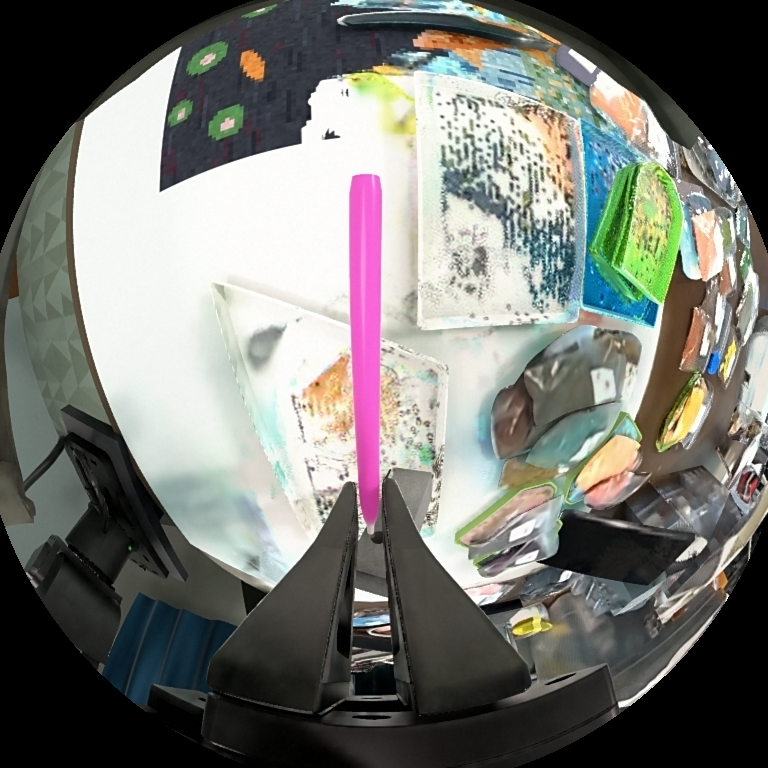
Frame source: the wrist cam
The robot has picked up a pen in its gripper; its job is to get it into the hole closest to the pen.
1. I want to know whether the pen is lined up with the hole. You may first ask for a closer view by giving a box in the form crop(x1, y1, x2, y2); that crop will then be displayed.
crop(330, 470, 430, 570)
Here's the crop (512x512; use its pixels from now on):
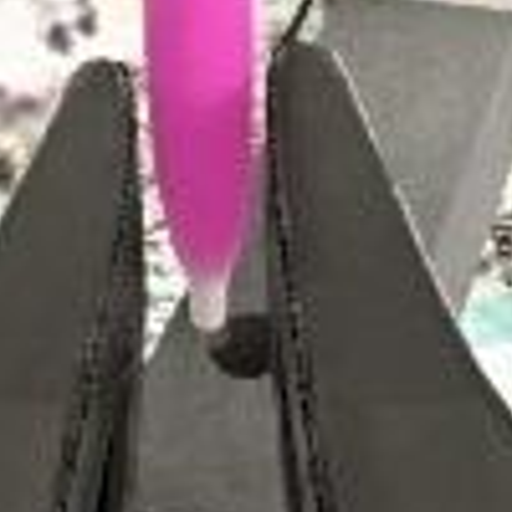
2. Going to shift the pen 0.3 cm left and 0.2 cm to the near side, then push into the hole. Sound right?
Not yet. That move goes the wrong way. Swing the pen's back end 5.4° left and 6.9° to the far side, pivoting on its leading end. Shift the pen 0.3 cm right and 0.2 cm to the near side. Then push it straight in.
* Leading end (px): [208, 316]
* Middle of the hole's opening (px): [249, 345]
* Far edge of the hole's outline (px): [242, 313]
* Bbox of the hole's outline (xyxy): [207, 312, 292, 378]
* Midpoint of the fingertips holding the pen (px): [204, 103]
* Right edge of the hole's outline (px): [291, 336]
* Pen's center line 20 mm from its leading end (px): [203, 177]
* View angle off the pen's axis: 30.9°
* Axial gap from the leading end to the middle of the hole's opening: 0.2 cm
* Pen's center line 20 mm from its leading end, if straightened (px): [172, 157]
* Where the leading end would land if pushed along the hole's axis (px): [212, 332]
